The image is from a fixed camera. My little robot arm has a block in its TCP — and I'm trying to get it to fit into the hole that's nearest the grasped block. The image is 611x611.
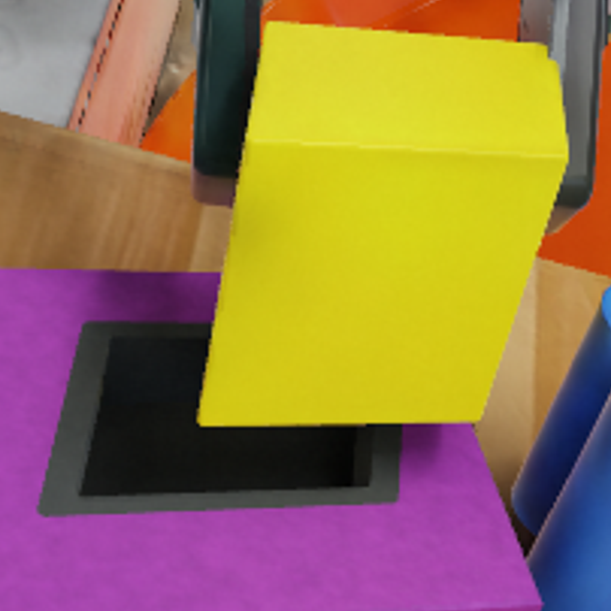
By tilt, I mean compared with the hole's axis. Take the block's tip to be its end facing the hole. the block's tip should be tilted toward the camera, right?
no

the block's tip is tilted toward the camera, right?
yes

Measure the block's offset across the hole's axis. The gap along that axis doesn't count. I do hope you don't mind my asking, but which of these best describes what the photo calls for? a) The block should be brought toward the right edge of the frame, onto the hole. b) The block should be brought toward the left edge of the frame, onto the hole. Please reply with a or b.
b

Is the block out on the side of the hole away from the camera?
Yes

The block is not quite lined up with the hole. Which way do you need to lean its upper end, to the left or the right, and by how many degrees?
To the right, 3°

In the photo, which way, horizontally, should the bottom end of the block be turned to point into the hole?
Left

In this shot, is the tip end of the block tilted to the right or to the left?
It's tilted to the right.
